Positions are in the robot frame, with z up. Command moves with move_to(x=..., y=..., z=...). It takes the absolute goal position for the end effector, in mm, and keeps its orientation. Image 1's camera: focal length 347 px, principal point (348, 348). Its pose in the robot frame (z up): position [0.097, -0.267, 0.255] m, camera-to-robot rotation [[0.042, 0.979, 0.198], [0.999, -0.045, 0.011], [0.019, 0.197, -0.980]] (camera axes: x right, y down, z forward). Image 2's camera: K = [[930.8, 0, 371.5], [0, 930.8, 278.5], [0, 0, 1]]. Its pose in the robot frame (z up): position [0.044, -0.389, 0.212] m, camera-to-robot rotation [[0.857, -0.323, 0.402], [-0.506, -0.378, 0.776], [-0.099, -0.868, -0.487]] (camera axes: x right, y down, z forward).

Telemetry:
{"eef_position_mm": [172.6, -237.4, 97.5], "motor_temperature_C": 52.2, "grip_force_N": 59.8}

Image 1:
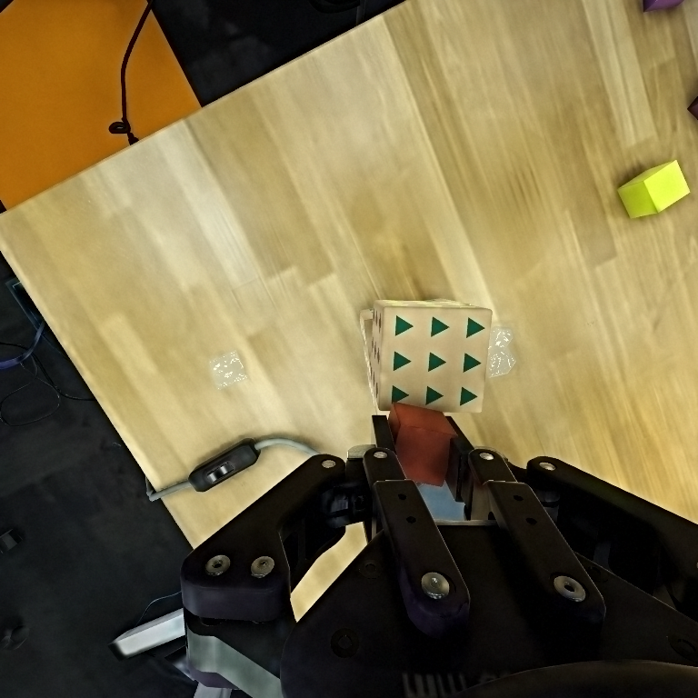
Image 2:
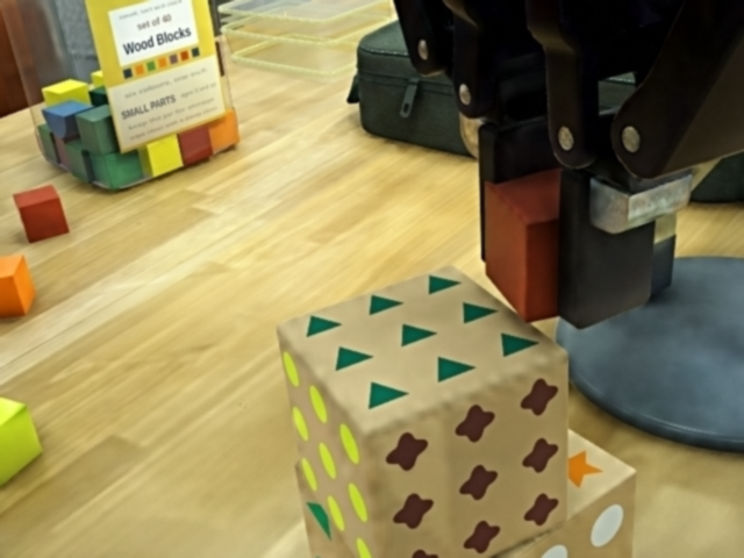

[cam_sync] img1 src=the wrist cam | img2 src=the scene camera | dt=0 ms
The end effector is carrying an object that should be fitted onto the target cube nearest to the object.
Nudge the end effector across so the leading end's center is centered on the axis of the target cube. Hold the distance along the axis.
move_to(x=140.8, y=-224.0, z=97.5)
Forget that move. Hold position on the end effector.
move_to(x=172.6, y=-237.4, z=97.5)
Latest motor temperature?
52.2 C
